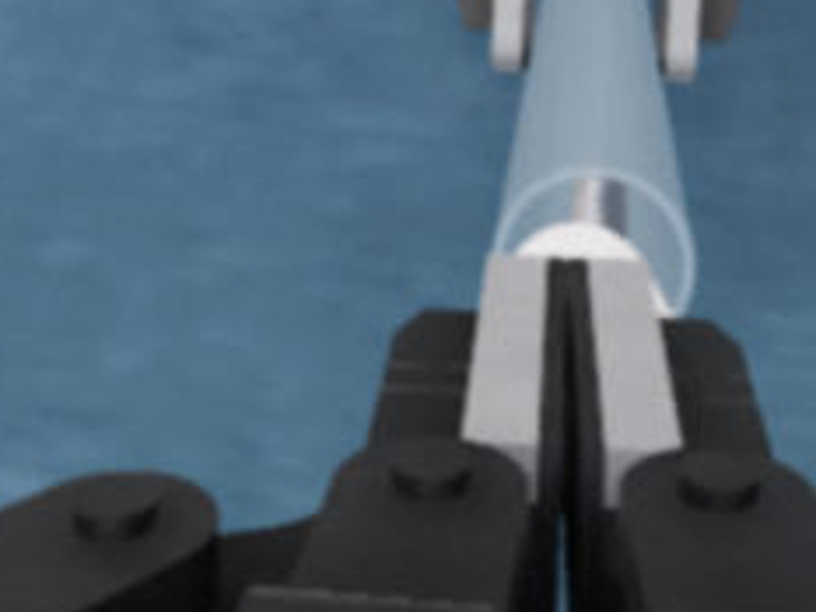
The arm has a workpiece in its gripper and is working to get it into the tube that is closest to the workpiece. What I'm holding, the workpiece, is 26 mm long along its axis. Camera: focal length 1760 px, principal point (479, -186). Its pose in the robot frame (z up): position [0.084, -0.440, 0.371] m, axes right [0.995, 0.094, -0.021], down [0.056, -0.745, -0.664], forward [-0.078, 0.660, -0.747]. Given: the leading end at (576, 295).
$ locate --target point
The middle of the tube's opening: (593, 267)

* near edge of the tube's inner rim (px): (593, 178)
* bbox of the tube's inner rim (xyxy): [504, 179, 681, 356]
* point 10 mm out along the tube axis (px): (593, 298)
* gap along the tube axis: 4 mm
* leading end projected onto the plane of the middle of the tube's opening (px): (577, 282)
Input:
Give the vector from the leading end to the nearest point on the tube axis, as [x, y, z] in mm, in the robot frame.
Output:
[1.6, 1.2, 1.2]
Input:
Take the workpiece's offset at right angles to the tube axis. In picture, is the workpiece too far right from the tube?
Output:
No
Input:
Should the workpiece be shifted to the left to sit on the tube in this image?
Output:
No
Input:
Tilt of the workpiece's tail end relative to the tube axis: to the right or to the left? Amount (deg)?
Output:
0 degrees
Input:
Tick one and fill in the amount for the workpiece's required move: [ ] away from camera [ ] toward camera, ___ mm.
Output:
Toward camera, 2 mm
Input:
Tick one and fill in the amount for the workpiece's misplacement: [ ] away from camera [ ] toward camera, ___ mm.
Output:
Away from camera, 2 mm
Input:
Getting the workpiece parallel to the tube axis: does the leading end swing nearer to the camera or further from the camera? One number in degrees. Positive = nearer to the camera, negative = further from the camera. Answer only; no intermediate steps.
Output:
1
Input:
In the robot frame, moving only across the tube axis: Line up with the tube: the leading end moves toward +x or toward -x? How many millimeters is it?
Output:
+x, 2 mm
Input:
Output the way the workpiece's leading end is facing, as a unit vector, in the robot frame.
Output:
[-0.02, 0.69, -0.73]
